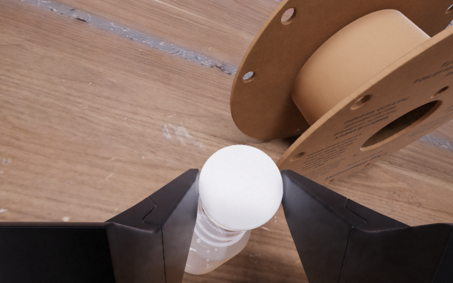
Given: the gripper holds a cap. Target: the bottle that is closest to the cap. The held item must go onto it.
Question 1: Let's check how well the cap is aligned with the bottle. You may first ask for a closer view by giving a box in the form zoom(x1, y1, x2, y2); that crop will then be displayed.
zoom(160, 110, 290, 240)
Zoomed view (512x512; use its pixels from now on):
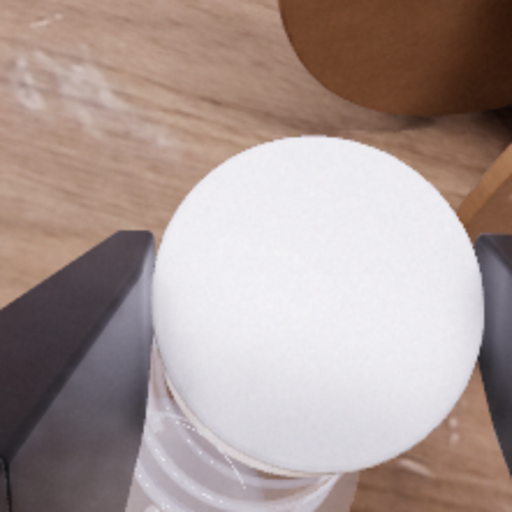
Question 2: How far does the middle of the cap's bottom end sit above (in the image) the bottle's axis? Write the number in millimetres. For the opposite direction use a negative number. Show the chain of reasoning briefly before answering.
Bottom at x=303, y=320, bottle at x=271, y=365
Gap along the axis ≈ 8.5 mm
Pushed straight on, it lands at x=281, y=346
Its miss has a component of 20.6 px toward the top of the picture
Scale that way ≈ 7.3 px/mm
Offset = 20.6 / 7.3 = 2.8 mm
So: 2.8
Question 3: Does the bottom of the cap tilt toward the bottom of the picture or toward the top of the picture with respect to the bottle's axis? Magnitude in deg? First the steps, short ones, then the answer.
Bottom at x=303, y=320
10 mm back along its center line: x=311, y=306
If it were straight, that would be at x=330, y=284
The difference has a component of 21.9 px toward the bottom of the picture
At about 7.91 px/mm, that's 21.9 / 7.91 = 2.8 mm
Its rear end leans asin(2.8 / 10) = 16° that way, so its bottom points toward the top of the picture
So: up, 16°
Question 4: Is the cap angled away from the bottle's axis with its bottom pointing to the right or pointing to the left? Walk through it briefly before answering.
Bottom at x=303, y=320
10 mm back along its center line: x=311, y=306
If it were straight, that would be at x=330, y=284
The difference has a component of 18.3 px to the left
At about 8.21 px/mm, that's 18.3 / 8.21 = 2.2 mm
Its rear end leans asin(2.2 / 10) = 13° that way, so its bottom points to the right
So: right
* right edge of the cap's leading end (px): x=448, y=333
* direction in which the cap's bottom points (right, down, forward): [-0.06, 0.34, 0.94]
